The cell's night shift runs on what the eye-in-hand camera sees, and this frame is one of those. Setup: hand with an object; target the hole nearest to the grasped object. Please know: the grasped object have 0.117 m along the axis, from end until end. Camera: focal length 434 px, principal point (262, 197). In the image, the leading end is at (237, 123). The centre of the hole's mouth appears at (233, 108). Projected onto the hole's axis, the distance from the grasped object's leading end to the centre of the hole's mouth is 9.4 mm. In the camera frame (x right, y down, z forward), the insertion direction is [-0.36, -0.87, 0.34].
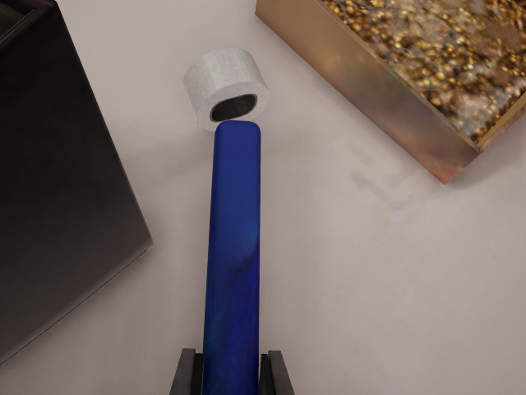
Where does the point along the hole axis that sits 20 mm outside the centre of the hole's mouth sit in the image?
(250, 147)

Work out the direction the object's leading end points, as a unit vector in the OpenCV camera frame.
[0.01, -0.93, 0.36]

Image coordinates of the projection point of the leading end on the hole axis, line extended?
(241, 126)

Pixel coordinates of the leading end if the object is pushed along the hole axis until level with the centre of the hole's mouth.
(230, 105)

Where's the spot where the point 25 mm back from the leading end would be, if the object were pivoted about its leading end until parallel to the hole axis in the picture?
(259, 174)

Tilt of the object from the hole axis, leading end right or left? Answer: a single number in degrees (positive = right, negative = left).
22

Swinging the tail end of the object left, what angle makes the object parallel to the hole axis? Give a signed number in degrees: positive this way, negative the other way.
-22

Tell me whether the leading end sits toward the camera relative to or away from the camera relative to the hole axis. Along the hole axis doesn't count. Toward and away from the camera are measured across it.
Toward
